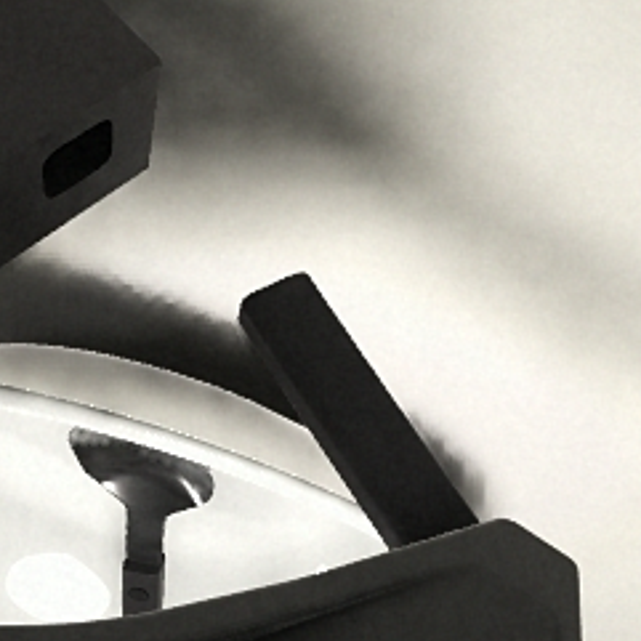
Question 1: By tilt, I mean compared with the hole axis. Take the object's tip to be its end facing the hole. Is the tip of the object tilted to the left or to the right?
The tip is tilted to the right.
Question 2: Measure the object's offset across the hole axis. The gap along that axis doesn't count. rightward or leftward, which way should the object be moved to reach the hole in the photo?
leftward
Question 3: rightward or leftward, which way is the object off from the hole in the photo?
rightward
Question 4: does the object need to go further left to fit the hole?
yes
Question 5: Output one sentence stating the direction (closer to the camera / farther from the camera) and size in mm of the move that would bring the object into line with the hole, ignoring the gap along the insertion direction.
Move it 1.8 mm farther from the camera.
